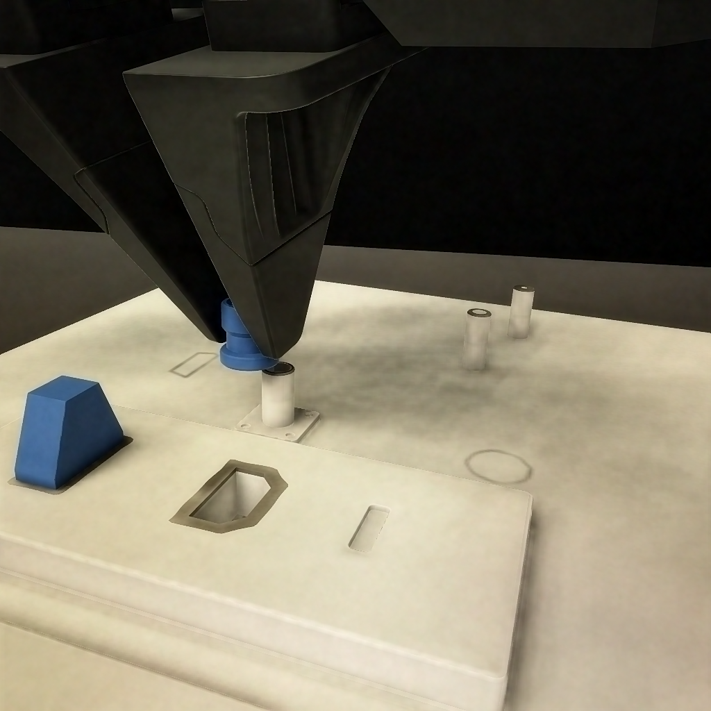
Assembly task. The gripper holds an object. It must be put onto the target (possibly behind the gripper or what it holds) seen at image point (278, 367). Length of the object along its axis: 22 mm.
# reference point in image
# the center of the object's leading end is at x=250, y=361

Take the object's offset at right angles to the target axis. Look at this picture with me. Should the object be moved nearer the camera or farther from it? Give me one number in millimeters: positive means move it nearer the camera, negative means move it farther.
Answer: -3 mm

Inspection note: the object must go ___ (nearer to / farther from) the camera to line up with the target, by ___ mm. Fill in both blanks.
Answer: Farther from, 3 mm

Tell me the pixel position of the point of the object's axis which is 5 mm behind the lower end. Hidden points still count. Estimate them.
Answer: x=249, y=341

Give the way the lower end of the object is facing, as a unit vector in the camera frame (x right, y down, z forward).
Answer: [-0.05, 0.94, 0.34]

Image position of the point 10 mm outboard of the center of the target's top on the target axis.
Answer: x=278, y=330

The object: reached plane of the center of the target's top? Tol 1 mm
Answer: no

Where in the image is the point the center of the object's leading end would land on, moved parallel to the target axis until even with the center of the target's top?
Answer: x=250, y=372

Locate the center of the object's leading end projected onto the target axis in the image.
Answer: x=278, y=355
